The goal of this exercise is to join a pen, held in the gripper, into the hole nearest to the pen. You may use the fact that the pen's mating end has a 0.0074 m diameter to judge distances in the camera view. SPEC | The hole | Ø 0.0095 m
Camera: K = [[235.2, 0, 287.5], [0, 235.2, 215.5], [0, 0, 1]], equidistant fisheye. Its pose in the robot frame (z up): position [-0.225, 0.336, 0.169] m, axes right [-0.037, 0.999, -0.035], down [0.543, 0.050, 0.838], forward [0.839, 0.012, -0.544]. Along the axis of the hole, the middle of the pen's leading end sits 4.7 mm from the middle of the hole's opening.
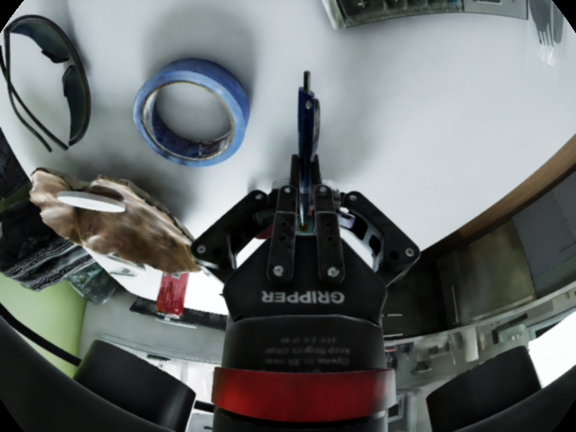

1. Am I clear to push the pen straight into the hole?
Not yet. Tilt the pen's back end 9 degrees closer to the camera, pivoting on its leading end. Then slide it straight in.
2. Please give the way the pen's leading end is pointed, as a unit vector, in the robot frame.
[0.98, 0.07, 0.16]
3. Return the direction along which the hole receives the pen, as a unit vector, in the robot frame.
[1.00, 0.06, 0.00]
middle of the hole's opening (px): x=303, y=226
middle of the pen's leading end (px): x=303, y=224
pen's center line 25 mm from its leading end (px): x=303, y=206
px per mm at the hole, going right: 1.0
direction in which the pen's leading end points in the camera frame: [0.02, 0.67, 0.74]
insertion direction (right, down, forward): [0.03, 0.55, 0.84]
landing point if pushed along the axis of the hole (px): x=303, y=227
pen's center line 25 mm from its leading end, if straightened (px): x=304, y=209
